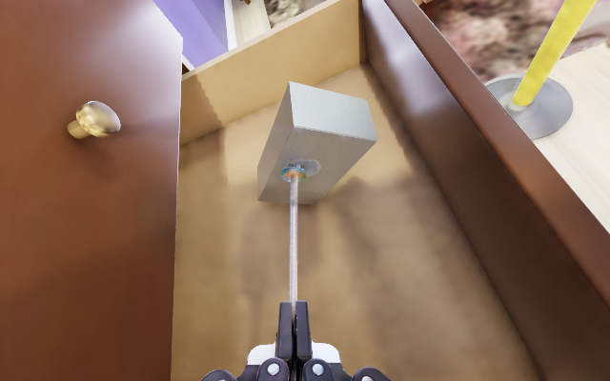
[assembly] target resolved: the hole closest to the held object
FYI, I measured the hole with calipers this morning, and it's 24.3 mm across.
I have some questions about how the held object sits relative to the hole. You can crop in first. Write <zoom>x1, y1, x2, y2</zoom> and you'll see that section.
<zoom>220, 140, 360, 280</zoom>
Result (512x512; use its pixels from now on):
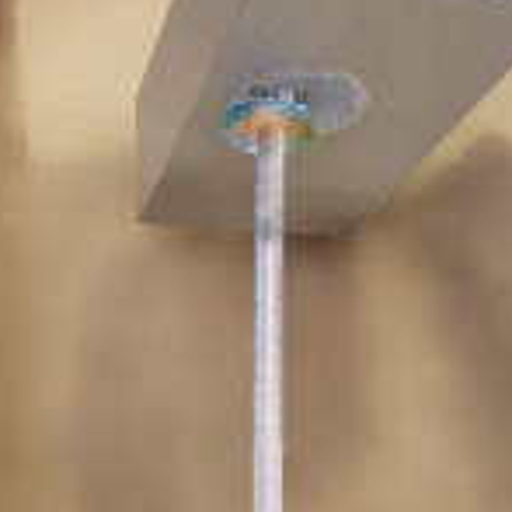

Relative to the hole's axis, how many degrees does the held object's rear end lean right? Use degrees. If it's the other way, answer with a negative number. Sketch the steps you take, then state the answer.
Leading end at (270, 123)
50 mm back along its center line: (268, 372)
If it were straight, that would be at (293, 373)
The difference has a component of 24.7 px left
At about 5.83 px/mm, that's 24.7 / 5.83 = 4.2 mm
Its rear end leans asin(4.2 / 50) = 5° that way, so its leading end points right
Final answer: -5

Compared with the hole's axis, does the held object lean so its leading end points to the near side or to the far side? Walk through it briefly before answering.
If it were straight, the held object would be seen about 60° from end-on
It's seen about 58° from end-on
Its rear end leans 60 - 58 = 2° to the near side, so its leading end points to the far side
Final answer: far side

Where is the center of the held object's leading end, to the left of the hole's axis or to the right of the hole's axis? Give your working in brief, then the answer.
Leading end at (270, 123), hole at (299, 105)
Gap along the axis ≈ 3.5 mm
Pushed straight in, it lands at (268, 108)
Its miss has a component of 30.6 px left
Scale that way ≈ 5.03 px/mm
Offset = 30.6 / 5.03 = 6.1 mm
Final answer: left

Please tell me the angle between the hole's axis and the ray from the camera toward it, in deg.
59°

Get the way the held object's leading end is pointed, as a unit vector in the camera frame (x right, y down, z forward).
[-0.01, -0.88, 0.47]
